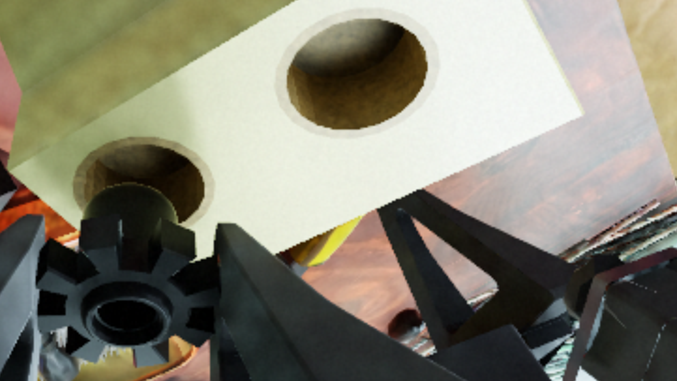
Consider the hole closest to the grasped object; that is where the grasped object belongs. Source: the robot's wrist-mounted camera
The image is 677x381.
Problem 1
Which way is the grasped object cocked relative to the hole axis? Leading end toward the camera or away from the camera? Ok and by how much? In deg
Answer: 1° away
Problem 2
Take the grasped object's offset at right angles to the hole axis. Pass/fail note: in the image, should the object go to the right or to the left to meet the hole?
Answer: To the right
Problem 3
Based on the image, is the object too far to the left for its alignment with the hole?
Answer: Yes
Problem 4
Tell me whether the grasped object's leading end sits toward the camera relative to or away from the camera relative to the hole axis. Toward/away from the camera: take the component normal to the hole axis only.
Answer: Away
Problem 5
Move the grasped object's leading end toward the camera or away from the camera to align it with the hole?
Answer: Toward
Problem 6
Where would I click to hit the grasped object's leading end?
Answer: (130,213)
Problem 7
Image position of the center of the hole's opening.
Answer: (143,190)
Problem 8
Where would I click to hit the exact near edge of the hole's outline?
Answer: (145,144)
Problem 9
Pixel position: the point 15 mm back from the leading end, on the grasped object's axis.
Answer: (127,293)
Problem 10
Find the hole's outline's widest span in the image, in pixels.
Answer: 121
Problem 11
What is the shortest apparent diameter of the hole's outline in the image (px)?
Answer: 86
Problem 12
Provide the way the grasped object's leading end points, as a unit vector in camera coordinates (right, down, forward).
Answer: [0.02, -0.66, 0.75]
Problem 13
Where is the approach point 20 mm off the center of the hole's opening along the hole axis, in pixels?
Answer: (141,298)
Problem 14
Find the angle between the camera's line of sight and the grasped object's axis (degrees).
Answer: 45
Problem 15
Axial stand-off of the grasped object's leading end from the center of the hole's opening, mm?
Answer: 3 mm
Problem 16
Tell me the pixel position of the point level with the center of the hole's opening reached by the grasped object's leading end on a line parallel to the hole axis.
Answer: (130,201)
